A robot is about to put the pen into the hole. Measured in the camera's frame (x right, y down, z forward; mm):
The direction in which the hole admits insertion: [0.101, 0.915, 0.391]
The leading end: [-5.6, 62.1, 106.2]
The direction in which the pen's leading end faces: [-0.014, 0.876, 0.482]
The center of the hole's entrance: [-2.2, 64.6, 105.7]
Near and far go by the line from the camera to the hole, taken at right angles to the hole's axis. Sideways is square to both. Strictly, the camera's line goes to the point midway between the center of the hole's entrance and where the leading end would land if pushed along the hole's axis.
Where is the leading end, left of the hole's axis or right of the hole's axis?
Left

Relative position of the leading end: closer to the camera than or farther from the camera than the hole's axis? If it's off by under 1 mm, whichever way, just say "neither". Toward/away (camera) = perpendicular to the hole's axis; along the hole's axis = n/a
Farther

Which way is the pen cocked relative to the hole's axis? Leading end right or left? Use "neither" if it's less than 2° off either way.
Left

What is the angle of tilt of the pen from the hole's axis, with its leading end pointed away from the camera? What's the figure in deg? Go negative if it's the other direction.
7
